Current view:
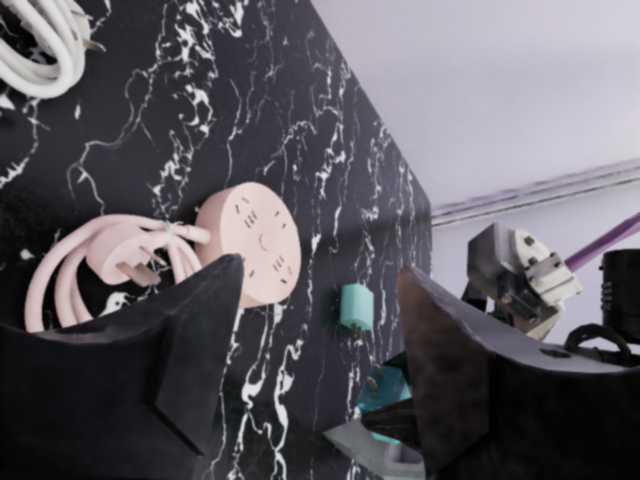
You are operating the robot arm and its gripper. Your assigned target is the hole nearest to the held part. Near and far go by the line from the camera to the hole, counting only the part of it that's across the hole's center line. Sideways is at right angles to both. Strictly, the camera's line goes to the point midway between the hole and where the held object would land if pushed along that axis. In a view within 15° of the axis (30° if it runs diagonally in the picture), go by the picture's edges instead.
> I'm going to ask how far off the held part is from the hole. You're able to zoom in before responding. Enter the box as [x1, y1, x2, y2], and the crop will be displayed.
[310, 330, 460, 480]
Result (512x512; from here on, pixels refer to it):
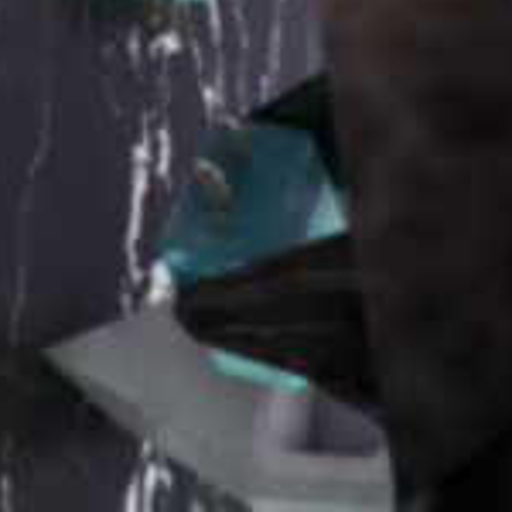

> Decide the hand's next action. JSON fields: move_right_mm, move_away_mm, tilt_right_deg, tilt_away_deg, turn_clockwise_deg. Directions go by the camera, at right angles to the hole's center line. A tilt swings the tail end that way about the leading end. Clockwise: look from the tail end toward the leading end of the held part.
{"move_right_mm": 1.6, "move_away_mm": -1.7, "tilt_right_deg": -11, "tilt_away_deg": -2, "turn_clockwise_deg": -9}

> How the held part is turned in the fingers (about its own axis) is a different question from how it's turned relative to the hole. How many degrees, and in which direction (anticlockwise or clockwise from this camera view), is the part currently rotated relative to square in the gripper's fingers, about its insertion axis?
10.5°, clockwise

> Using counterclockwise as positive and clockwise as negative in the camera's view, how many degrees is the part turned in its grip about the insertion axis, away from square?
-10.5°

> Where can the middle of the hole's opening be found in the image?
(335, 360)

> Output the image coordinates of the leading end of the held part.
(287, 311)

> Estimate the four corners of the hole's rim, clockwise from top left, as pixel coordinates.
(289, 273), (402, 274), (387, 459), (265, 450)

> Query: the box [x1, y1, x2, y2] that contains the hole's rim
[265, 273, 402, 459]

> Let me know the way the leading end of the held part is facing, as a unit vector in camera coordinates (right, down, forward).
[0.35, 0.82, 0.46]

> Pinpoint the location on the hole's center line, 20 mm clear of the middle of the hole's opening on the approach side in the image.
(304, 322)

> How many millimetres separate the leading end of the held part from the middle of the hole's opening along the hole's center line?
26 mm

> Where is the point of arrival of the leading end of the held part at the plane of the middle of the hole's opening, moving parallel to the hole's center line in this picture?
(326, 359)

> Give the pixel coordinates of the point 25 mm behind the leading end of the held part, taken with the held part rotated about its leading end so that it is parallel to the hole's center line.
(245, 259)
